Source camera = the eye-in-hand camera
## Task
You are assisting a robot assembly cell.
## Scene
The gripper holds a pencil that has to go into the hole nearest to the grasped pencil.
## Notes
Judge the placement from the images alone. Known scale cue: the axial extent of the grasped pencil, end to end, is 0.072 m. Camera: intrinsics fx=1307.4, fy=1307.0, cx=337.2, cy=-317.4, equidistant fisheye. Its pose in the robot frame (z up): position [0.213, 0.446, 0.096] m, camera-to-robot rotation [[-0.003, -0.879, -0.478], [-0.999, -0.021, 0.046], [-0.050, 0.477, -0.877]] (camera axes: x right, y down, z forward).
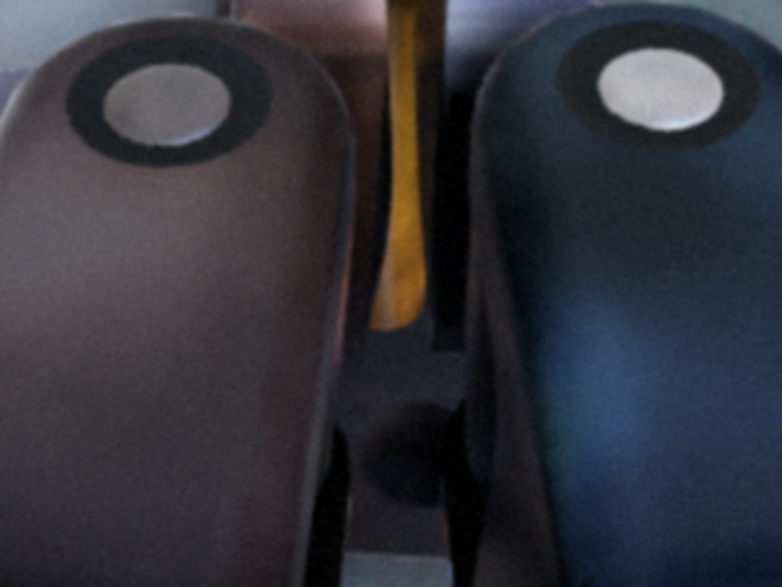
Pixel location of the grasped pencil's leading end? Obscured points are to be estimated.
(384, 310)

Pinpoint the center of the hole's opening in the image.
(419, 453)

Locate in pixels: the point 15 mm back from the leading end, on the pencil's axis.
(388, 162)

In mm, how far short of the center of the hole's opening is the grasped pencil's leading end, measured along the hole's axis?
9.3 mm

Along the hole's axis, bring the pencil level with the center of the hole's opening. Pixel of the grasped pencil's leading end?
(368, 368)

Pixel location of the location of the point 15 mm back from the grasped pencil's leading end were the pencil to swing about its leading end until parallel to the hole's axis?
(414, 197)

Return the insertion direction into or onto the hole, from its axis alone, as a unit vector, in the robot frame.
[-0.99, 0.12, 0.00]

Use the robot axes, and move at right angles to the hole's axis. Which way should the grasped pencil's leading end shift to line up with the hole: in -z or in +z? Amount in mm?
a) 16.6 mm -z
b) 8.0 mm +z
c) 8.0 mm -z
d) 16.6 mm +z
b

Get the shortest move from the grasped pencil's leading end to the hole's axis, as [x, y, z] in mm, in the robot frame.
[-0.5, -4.4, 8.0]

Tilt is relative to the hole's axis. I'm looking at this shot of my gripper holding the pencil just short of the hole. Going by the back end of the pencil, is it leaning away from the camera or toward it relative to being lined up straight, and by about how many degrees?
Away from the camera, 12°

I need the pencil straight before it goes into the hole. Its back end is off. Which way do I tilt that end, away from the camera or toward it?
Toward the camera.

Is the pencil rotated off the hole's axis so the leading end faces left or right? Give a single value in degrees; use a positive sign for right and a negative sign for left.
+10

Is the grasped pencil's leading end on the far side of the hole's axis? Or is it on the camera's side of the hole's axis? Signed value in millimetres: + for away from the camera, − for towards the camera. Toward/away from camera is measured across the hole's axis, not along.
+6.7

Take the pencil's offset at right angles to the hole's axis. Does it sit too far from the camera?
Yes.

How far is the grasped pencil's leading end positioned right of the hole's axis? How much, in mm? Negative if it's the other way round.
-6.1

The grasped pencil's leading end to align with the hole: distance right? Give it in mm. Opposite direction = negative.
+6.1

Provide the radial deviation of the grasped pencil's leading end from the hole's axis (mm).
9.1
